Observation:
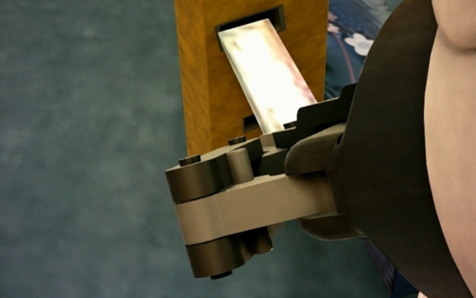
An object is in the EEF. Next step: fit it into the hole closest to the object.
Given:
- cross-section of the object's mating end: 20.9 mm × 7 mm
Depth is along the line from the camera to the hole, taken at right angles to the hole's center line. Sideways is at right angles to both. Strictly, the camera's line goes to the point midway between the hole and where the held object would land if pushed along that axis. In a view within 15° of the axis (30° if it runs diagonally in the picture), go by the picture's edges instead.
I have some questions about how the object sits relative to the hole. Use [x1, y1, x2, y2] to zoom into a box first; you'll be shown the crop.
[170, 0, 350, 180]
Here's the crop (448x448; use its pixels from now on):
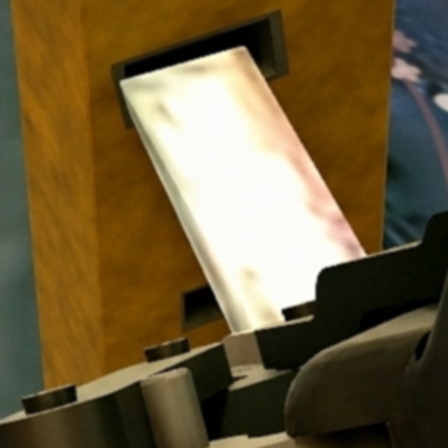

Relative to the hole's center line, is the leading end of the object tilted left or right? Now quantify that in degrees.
right, 8°

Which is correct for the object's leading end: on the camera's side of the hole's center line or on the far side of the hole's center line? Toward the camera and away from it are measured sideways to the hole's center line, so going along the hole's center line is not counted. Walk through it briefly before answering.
Leading end at [183, 78], hole at [202, 69]
Gap along the axis ≈ 4.1 mm
Pushed straight in, it lands at [170, 63]
Its miss has a component of 24.9 px towards the camera
Scale that way ≈ 4.79 px/mm
Offset = 24.9 / 4.79 = 5.2 mm
Answer: camera's side

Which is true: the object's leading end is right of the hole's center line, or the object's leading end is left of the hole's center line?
left

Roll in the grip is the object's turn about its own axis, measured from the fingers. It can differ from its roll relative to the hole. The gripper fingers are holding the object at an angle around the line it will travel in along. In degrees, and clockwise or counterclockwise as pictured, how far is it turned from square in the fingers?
2 degrees, counterclockwise

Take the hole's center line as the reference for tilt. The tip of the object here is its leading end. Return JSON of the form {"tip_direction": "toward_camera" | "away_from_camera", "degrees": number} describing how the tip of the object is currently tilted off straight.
{"tip_direction": "toward_camera", "degrees": 4}

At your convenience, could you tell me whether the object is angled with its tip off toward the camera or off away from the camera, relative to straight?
Toward
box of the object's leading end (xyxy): [118, 47, 247, 110]
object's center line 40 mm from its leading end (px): [290, 278]
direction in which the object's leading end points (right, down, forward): [-0.36, -0.75, 0.56]
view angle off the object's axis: 50°
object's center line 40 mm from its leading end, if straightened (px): [315, 246]
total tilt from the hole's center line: 9°
